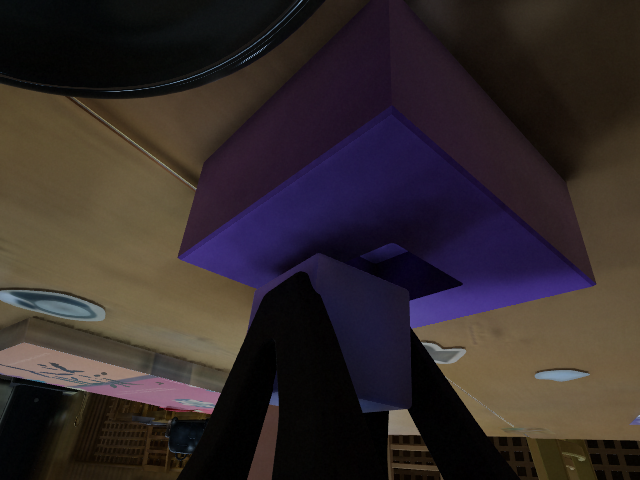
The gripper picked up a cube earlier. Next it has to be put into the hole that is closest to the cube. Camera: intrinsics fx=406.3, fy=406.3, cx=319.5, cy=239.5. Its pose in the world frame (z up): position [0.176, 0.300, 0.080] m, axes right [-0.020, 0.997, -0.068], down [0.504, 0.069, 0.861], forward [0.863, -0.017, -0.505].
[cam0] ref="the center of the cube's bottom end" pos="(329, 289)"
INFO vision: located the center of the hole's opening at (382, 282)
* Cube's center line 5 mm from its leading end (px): (327, 307)
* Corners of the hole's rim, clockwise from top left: (303, 280), (392, 242), (465, 284), (375, 310)
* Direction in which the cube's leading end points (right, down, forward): [0.09, -0.86, 0.50]
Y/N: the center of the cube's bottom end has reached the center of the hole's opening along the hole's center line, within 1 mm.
No
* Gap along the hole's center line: 5.0 mm
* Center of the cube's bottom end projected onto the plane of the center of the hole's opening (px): (330, 271)
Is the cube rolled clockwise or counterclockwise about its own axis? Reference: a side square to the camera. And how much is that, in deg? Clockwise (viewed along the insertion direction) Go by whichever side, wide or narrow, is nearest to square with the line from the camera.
Clockwise, 35°
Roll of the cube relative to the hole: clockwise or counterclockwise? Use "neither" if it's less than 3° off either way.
Counterclockwise
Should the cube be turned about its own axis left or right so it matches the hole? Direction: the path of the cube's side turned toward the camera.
Right
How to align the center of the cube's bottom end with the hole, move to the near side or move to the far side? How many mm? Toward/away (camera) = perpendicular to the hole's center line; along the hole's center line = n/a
Far side, 5.6 mm
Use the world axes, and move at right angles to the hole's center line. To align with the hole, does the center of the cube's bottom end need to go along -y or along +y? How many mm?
+y, 14.3 mm
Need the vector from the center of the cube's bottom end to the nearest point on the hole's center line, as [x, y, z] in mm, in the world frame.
[4.4, 14.3, 0.0]
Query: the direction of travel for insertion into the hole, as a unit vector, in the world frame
[0.00, 0.00, -1.00]
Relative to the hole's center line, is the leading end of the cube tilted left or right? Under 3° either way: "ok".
ok
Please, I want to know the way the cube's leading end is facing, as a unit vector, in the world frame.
[0.00, 0.02, -1.00]
